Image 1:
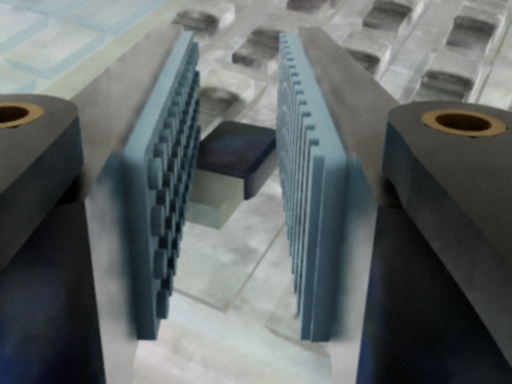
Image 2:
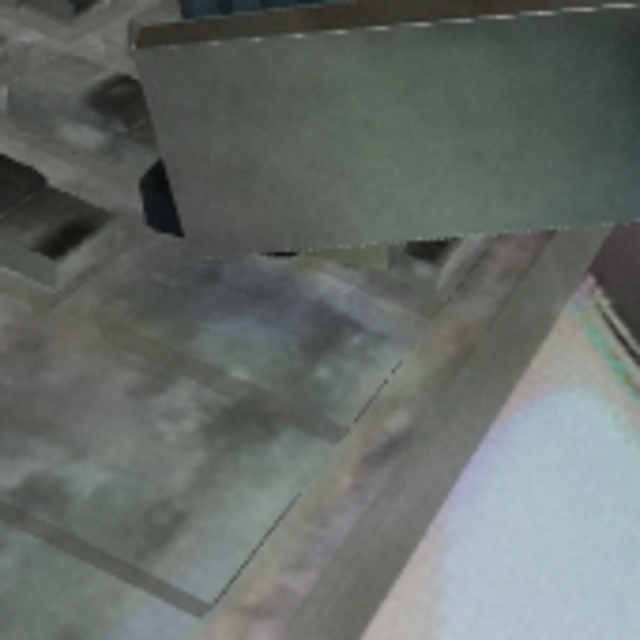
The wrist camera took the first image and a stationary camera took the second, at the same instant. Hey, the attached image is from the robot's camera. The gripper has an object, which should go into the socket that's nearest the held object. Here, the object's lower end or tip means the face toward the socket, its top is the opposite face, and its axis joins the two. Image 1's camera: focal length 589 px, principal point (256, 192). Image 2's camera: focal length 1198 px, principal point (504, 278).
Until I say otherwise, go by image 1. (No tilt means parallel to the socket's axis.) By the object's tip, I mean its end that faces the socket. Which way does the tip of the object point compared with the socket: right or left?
Left

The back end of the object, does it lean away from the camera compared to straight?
Yes

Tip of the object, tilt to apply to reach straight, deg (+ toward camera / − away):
-9.9°

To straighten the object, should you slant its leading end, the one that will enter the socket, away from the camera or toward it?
away

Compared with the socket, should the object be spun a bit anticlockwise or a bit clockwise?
clockwise

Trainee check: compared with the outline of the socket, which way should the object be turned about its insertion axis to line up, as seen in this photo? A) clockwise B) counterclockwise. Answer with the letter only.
A

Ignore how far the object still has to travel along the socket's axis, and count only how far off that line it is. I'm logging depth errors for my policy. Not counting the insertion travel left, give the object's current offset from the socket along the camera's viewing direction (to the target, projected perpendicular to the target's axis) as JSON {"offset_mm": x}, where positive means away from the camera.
{"offset_mm": -1.7}
